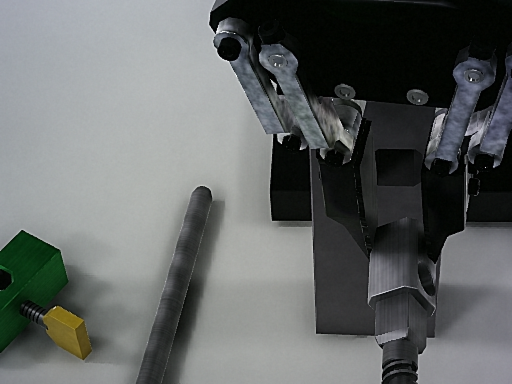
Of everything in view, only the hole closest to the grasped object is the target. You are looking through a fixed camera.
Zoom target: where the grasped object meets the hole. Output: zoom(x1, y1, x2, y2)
zoom(212, 84, 512, 384)
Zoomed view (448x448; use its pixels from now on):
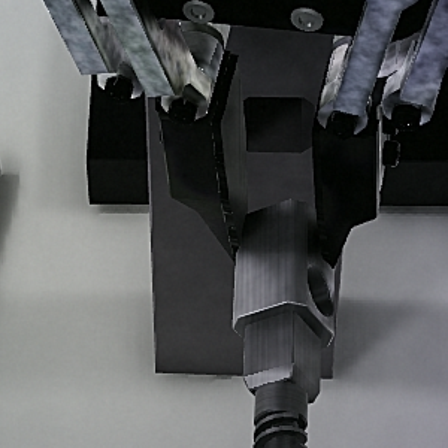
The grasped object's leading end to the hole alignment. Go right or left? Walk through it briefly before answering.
Leading end at (285, 229), hole at (275, 125)
Gap along the axis ≈ 32.0 mm
Pushed straight in, it lands at (286, 125)
Its miss has a component of 10.7 px right
Scale that way ≈ 4.27 px/mm
Offset = 10.7 / 4.27 = 2.5 mm
Final answer: Left
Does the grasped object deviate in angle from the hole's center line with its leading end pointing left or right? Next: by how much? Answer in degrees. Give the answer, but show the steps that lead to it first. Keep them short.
Leading end at (285, 229)
50 mm back along its center line: (280, 414)
If it were straight, that would be at (284, 414)
The difference has a component of 3.4 px left
At about 4.88 px/mm, that's 3.4 / 4.88 = 0.7 mm
Its back end leans asin(0.7 / 50) = 1° that way, so its leading end points right
Final answer: Right, 1°
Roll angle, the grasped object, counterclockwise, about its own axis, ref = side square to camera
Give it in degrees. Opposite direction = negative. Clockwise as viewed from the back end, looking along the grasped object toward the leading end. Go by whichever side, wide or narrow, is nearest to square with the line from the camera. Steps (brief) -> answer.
Across its leading end, its midline runs from (250, 241) to (321, 217)
Square to the camera, that would run from (245, 228) to (326, 230)
So it's rolled about 30° counterclockwise
Final answer: 30
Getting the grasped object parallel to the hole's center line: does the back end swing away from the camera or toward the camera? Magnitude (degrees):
0°
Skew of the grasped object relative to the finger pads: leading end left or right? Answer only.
Left
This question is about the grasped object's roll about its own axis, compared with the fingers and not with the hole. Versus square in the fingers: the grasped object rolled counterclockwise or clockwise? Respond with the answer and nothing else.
Counterclockwise
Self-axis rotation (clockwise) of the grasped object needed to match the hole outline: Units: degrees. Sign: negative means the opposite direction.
31
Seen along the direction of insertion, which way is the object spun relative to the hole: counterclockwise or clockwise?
It's spun counterclockwise.
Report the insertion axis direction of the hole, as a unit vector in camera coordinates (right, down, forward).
[0.08, -0.74, 0.67]
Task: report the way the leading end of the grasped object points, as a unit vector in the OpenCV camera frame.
[0.10, -0.74, 0.66]
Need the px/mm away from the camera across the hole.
2.9
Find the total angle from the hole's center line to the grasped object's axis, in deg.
1°
